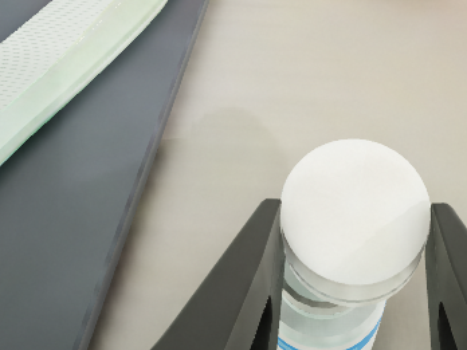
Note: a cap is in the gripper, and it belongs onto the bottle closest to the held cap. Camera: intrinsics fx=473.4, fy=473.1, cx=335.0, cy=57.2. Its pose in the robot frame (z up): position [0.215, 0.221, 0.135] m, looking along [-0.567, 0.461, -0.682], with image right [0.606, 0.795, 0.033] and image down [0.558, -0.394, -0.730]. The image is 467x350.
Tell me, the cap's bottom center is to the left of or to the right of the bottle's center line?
right
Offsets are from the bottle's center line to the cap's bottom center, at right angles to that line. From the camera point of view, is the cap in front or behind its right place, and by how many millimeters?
Behind, 2 mm
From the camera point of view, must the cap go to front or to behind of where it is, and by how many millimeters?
To front, 2 mm
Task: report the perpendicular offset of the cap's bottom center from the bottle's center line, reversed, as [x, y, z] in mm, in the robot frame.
[-2.2, -5.0, 0.0]
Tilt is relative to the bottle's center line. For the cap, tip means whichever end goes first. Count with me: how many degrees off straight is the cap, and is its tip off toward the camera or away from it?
7 degrees, away from the camera.
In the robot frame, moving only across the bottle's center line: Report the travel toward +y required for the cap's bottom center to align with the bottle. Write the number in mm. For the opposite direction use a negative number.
-5
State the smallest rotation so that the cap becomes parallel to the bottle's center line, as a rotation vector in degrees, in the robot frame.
[-5, -5, 0]
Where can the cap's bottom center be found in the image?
[352, 229]
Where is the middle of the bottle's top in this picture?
[324, 253]
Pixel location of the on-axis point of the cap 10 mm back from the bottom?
[354, 208]
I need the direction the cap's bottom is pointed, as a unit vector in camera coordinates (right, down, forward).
[-0.01, 0.64, 0.77]
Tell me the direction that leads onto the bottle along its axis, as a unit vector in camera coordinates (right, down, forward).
[-0.03, 0.73, 0.68]
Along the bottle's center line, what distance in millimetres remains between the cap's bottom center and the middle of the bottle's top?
8 mm
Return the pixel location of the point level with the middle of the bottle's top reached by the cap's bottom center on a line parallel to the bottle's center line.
[350, 247]
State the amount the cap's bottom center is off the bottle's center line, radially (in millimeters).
5
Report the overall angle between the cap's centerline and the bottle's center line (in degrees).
7
